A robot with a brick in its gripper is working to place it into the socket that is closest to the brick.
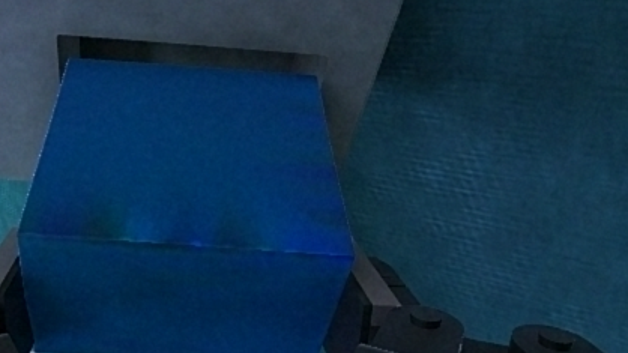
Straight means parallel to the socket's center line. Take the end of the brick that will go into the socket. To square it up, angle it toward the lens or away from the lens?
Toward the lens

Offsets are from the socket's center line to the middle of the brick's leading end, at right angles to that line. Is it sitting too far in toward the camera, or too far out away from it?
Too far out away from it

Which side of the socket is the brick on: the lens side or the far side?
the far side

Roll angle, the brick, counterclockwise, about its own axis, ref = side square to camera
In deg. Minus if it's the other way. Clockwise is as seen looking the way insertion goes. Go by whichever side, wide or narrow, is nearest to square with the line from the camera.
-4

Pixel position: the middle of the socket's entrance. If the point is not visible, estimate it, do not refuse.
(186, 112)

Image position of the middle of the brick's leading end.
(187, 126)

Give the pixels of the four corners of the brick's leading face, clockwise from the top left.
(67, 56), (318, 73), (290, 186), (74, 172)

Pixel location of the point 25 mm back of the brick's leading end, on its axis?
(186, 187)

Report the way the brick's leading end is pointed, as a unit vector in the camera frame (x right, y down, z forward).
[0.03, -0.69, 0.72]

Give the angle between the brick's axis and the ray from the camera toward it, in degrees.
37

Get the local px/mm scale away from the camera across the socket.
2.9

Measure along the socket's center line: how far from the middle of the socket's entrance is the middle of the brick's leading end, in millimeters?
3 mm

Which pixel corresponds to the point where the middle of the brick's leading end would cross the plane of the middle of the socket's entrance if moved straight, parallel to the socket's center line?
(187, 119)

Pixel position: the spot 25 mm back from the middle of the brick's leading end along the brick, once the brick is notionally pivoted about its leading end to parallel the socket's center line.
(185, 192)
